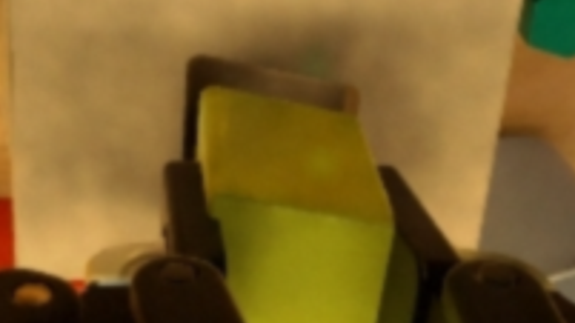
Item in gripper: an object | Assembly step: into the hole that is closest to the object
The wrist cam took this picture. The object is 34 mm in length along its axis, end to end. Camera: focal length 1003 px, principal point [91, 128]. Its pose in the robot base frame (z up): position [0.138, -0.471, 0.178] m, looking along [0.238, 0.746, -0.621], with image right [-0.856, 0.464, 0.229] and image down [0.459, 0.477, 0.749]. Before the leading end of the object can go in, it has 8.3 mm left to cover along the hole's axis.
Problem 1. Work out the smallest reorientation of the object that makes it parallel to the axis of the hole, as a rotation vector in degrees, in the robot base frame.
[5, -3, -2]
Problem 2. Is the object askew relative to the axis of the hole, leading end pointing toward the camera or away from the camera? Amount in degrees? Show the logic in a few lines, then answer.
Leading end at [273, 167]
30 mm back along its center line: [294, 271]
If it were straight, that would be at [298, 254]
The difference has a component of 15.2 px away from the camera
At about 5.58 px/mm, that's 15.2 / 5.58 = 2.7 mm
Its tail end leans asin(2.7 / 30) = 5° that way, so its leading end points toward the camera
Final answer: toward, 5°
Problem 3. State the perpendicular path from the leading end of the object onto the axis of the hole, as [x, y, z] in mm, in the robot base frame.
[0.0, 0.2, 0.1]
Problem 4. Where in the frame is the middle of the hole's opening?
[268, 149]
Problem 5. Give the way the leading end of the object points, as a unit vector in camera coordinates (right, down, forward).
[0.05, -0.50, 0.87]
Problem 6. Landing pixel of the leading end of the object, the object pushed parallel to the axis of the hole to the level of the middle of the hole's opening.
[267, 148]
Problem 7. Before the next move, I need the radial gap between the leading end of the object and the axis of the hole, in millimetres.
0.2 mm
